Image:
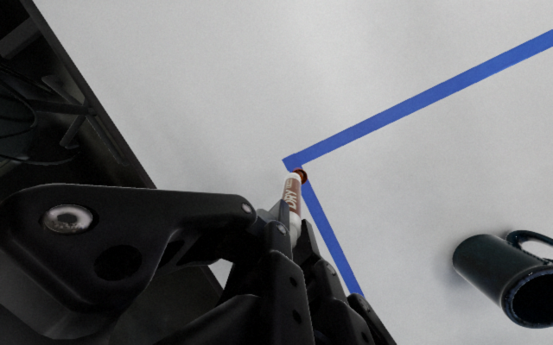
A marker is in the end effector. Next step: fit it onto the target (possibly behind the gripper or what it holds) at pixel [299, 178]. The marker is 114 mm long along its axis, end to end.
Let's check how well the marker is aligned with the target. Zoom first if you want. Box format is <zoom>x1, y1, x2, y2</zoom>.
<zoom>230, 120, 330, 220</zoom>
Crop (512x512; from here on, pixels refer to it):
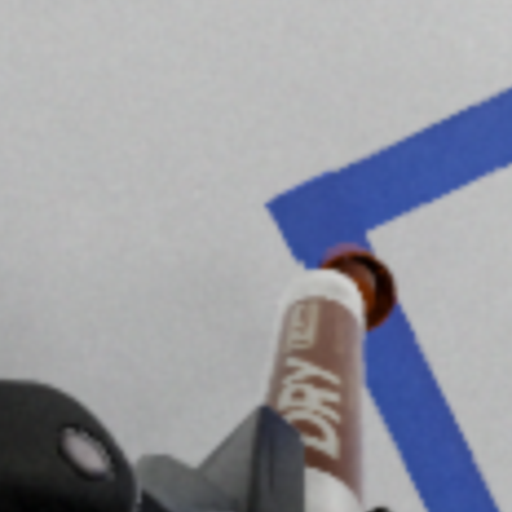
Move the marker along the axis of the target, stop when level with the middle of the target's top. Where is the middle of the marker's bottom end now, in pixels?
[320, 300]
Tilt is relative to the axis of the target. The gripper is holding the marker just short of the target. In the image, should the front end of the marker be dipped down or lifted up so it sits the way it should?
down
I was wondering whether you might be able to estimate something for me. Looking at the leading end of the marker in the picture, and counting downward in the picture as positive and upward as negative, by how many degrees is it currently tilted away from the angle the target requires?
-6°
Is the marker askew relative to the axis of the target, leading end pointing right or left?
right
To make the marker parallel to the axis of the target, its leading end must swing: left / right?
left
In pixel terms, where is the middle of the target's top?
[355, 299]
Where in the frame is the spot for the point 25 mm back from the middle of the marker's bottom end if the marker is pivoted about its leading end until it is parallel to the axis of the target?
[326, 342]
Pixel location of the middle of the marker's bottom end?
[321, 307]
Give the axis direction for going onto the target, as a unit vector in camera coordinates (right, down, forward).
[0.05, -0.22, 0.97]
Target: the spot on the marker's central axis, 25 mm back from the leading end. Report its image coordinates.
[316, 354]
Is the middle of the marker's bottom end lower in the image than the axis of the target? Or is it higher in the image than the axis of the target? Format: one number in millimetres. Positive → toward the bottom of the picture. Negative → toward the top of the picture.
0.3
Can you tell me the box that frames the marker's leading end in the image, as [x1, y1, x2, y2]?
[280, 268, 363, 346]
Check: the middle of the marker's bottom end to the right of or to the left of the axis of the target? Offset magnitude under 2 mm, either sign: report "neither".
left
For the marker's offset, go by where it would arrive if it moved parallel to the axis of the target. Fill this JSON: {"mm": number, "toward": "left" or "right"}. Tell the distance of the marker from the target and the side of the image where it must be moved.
{"mm": 7.7, "toward": "right"}
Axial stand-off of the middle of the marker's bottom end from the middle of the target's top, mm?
Unclear from this far: probably 1 to 22 mm. A closer look would help.
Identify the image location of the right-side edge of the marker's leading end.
[363, 309]
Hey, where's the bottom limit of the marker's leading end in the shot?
[320, 346]
